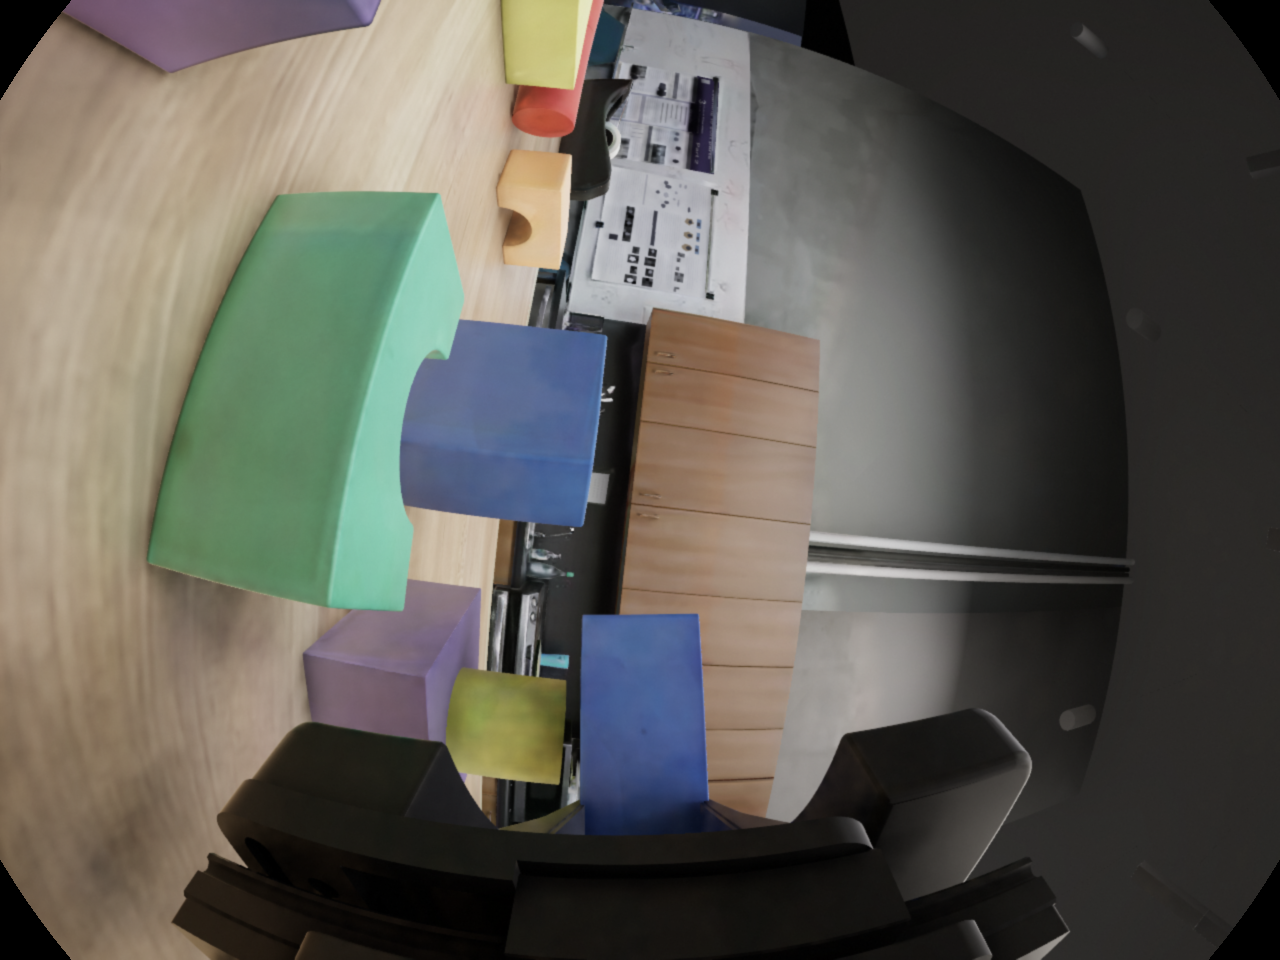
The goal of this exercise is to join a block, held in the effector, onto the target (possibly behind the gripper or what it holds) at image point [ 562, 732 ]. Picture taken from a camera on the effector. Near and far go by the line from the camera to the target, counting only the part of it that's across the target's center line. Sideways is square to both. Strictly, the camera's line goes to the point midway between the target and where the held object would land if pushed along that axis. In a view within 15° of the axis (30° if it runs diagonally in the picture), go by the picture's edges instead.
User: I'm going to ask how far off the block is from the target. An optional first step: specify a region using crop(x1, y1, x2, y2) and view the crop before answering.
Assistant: crop(490, 550, 820, 880)
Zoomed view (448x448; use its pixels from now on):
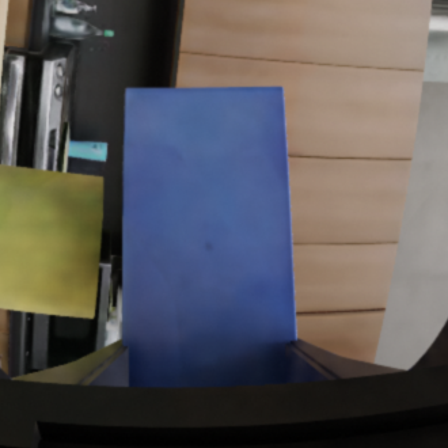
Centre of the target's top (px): [99, 247]
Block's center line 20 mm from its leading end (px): [213, 257]
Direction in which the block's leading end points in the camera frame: [-1.00, 0.01, -0.01]
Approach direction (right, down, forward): [-0.99, -0.11, -0.12]
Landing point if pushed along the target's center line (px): [98, 255]
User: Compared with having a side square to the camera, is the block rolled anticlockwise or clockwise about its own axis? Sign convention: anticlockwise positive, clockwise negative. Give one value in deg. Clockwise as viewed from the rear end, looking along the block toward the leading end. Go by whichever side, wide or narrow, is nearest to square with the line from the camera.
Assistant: -2
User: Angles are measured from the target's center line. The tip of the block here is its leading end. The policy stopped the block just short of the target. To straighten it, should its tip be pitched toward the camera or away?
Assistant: Its tip should be pitched toward the camera.
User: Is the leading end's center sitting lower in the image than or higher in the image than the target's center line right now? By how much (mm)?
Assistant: Lower, 2.1 mm
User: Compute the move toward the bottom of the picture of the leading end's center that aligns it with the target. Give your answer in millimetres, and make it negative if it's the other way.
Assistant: -2.1
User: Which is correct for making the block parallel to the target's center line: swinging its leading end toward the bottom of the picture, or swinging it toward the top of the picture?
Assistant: Up
